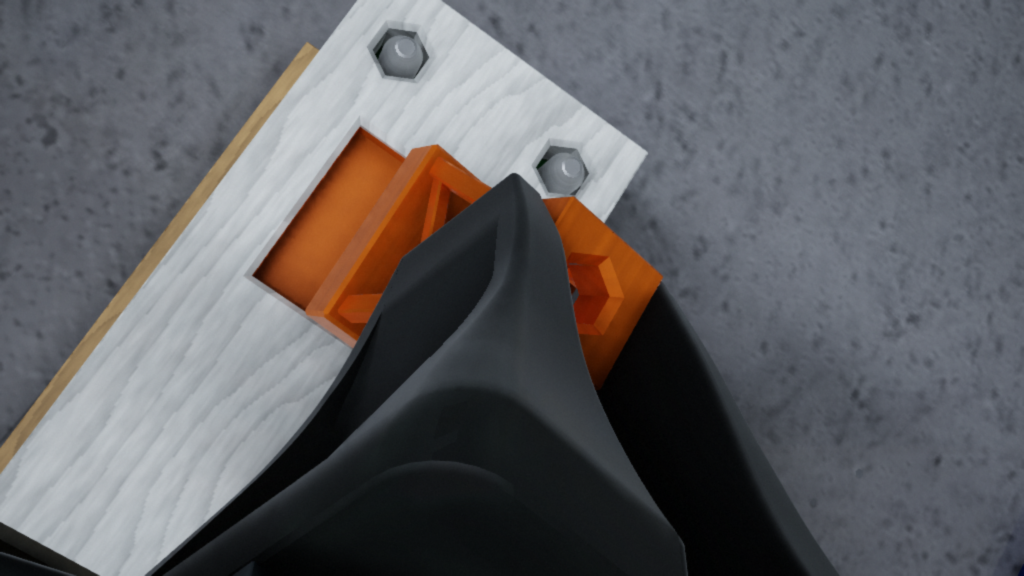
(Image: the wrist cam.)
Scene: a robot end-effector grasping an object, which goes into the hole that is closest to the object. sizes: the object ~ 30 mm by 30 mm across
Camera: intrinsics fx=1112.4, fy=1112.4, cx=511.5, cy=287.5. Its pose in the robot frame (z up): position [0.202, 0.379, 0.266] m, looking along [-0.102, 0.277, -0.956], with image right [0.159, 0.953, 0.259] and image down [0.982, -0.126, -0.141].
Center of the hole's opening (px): [387, 252]
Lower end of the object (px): [433, 285]
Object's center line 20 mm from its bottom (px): [499, 289]
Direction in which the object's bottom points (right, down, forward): [-0.51, -0.03, 0.86]
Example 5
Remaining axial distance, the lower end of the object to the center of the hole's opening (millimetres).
Unclear from nearly end-on: roughly 9 to 29 mm. A look from the side would help.
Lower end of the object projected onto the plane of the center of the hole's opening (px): [416, 298]
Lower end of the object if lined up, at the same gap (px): [401, 235]
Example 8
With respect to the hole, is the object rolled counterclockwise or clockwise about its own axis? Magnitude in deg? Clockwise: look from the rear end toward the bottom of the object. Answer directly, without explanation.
1° counterclockwise
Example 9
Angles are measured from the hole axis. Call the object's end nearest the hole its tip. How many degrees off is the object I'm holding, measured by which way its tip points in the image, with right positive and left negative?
-16°
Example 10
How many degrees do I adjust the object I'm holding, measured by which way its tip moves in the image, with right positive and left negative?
16°
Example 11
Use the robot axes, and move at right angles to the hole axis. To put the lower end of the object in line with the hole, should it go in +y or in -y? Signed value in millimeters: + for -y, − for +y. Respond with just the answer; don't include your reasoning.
3.6
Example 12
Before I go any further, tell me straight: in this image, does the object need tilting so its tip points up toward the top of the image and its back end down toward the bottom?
No
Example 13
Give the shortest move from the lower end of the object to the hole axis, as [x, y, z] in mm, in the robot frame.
[-8.1, -3.6, 0.0]
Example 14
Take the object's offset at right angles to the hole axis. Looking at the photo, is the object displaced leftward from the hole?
No
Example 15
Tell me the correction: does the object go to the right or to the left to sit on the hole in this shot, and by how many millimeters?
To the left, 4.9 millimeters
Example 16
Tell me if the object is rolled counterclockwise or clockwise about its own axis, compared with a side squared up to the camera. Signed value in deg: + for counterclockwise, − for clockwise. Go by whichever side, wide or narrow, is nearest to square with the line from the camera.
-32
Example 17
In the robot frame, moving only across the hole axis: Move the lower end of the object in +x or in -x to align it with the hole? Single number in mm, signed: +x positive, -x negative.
-8.1
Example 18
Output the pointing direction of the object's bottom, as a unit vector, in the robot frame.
[-0.20, -0.25, -0.95]
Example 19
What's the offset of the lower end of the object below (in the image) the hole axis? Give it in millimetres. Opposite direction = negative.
7.4
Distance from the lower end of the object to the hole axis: 8.9 mm
